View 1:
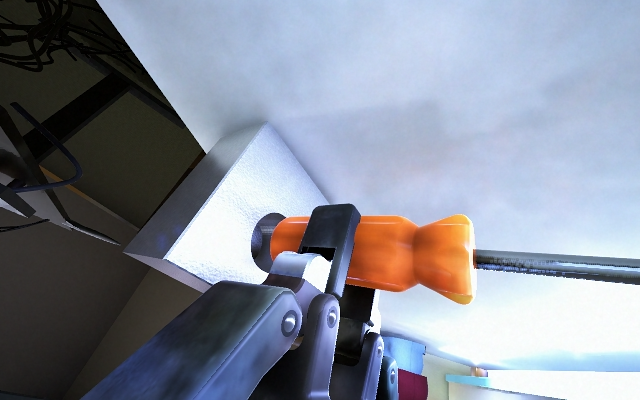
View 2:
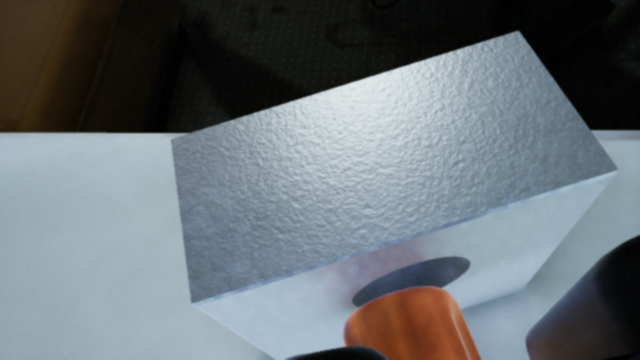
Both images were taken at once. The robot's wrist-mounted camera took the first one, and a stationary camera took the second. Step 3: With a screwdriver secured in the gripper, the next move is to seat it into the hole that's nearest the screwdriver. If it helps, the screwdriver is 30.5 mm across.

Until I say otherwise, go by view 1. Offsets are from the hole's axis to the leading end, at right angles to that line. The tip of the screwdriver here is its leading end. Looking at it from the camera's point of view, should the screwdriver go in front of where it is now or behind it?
front
